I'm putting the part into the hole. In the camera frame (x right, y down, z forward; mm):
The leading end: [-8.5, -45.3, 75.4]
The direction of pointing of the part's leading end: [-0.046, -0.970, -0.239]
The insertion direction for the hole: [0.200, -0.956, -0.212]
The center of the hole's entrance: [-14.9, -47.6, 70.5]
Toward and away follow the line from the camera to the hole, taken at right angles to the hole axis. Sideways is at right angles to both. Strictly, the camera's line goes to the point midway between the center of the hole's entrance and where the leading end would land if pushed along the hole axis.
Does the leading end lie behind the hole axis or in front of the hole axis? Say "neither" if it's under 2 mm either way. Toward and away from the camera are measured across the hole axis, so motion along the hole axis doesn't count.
Behind

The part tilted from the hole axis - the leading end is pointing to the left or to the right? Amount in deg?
Left, 14 degrees

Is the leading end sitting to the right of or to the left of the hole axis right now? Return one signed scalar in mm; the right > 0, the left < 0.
7.7
